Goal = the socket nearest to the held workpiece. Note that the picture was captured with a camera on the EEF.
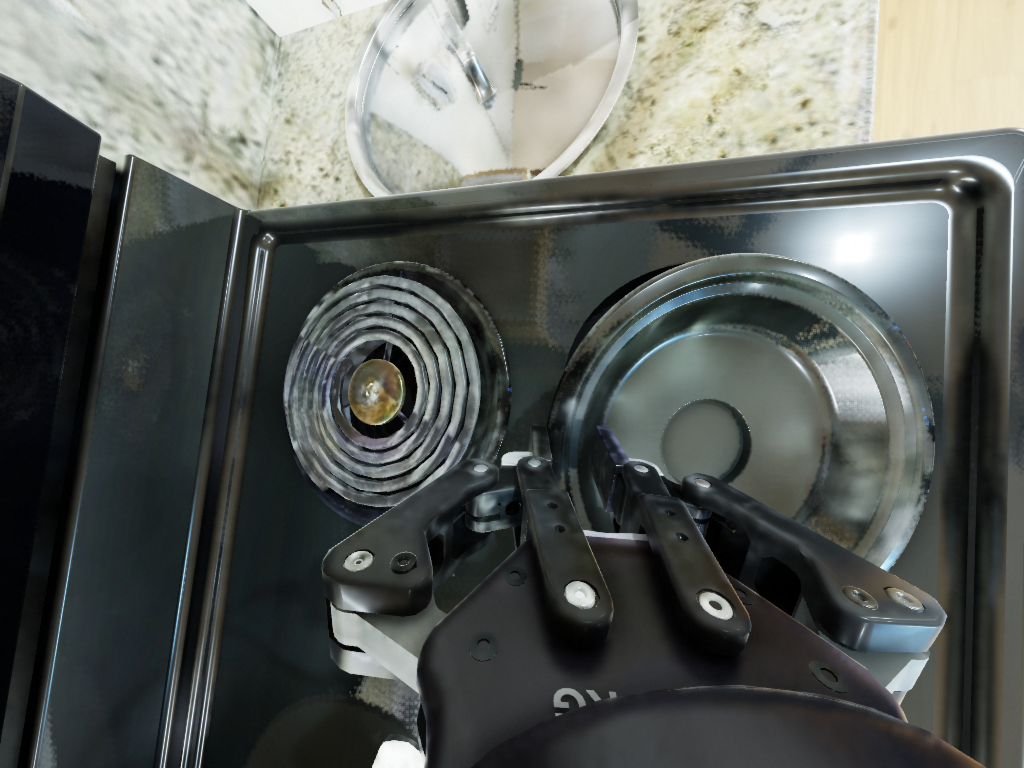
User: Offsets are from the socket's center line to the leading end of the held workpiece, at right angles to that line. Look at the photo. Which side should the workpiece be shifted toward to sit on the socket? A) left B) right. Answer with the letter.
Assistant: B
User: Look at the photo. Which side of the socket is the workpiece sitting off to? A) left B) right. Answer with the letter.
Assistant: A
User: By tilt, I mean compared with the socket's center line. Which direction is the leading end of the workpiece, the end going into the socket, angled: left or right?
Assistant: left
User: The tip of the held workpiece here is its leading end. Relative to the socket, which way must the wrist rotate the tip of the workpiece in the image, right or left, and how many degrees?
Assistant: Right, 20 degrees
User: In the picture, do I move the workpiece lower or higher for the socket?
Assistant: Move it higher in the picture.
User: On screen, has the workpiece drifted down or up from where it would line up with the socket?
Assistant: Down
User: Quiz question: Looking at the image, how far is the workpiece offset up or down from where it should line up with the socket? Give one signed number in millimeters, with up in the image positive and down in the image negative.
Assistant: -32.1 mm
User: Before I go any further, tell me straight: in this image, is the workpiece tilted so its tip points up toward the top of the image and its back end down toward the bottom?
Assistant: Yes
